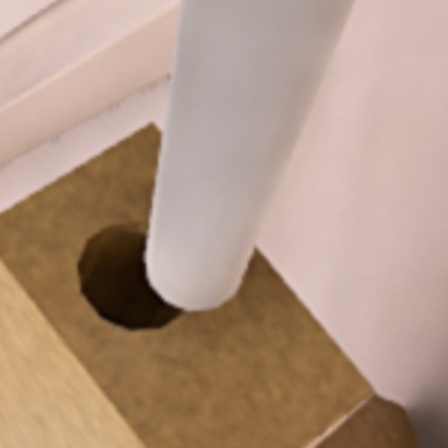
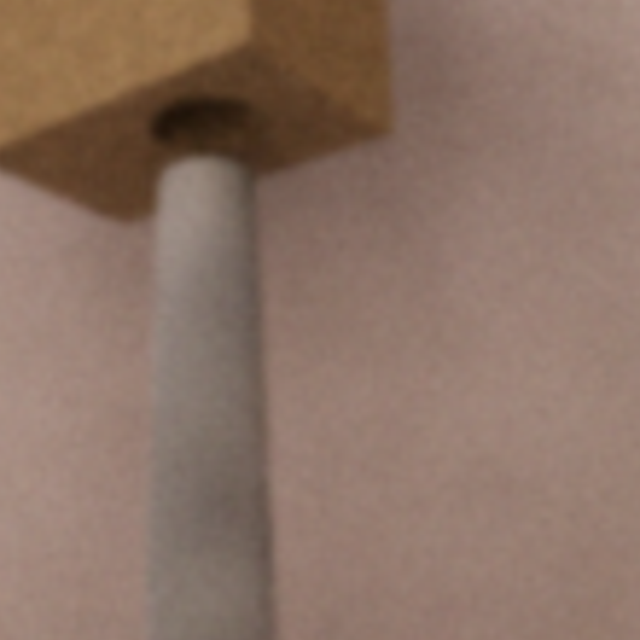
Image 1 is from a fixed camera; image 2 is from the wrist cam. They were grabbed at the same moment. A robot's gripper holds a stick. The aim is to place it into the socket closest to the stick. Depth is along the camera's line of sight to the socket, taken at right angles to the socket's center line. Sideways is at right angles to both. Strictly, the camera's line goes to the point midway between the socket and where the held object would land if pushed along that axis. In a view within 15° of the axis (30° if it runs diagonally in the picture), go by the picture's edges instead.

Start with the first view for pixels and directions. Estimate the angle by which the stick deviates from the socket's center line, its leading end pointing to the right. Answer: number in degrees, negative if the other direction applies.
+7

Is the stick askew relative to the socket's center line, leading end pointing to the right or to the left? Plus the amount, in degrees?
Right, 7°
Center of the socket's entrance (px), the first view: (136, 275)
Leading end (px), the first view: (194, 265)
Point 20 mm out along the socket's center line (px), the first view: (198, 158)
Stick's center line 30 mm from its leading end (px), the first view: (251, 56)
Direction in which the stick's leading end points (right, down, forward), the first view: [-0.07, 0.45, 0.89]
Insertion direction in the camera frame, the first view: [-0.21, 0.43, 0.88]
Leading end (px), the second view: (207, 182)
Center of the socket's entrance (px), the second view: (209, 125)
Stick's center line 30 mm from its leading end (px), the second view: (210, 520)
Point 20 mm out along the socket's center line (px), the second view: (210, 356)
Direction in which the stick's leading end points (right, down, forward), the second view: [-0.01, -0.97, 0.25]
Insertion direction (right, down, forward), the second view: [-0.01, -0.99, 0.11]
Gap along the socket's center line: 3 mm
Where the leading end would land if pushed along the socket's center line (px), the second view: (207, 148)
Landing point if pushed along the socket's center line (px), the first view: (184, 281)

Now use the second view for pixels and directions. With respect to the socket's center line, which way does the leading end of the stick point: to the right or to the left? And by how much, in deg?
0°
